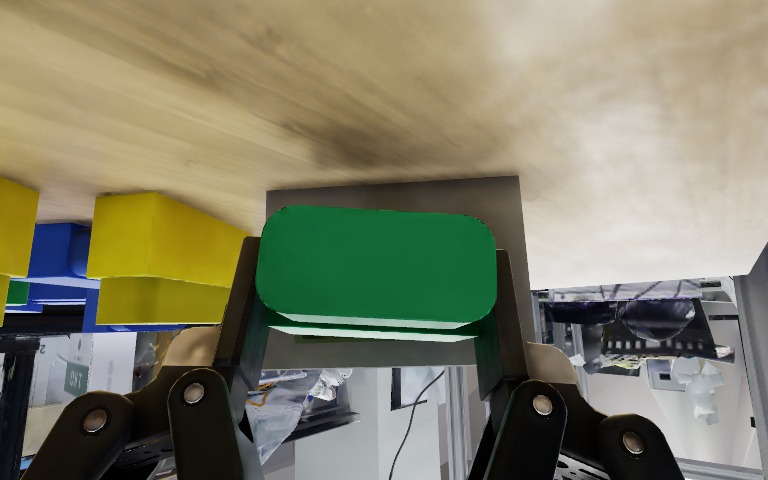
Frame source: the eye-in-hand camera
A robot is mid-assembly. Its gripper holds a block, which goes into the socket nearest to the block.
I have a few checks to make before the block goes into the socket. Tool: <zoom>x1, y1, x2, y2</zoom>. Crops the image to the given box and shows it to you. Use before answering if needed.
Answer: <zoom>270, 150, 520, 400</zoom>
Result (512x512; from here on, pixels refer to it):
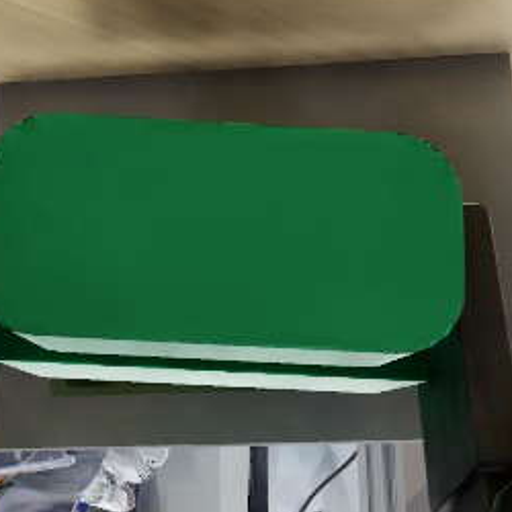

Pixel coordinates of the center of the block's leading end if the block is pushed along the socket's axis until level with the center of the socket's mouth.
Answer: (221, 304)

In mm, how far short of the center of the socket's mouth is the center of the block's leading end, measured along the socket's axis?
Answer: Hard to tell from nearly end-on: about 1 to 19 mm. A look from the side would help.

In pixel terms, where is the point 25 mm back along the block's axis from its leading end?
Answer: (216, 277)

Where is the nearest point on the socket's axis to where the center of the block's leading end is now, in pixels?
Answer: (209, 299)

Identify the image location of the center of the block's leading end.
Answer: (213, 300)

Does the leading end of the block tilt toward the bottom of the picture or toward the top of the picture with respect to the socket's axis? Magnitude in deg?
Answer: 5° down

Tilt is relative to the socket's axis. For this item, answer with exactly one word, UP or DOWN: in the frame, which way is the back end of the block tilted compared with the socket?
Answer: UP

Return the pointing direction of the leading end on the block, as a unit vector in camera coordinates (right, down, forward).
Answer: [-0.04, 0.29, 0.96]

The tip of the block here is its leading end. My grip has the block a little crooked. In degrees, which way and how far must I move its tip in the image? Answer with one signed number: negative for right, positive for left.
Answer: -8°

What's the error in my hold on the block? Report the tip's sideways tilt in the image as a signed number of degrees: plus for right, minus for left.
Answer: -8°

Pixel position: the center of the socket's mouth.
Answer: (218, 303)

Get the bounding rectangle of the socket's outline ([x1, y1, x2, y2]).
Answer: [66, 220, 379, 387]

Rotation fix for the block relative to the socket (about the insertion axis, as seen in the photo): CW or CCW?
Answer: CCW
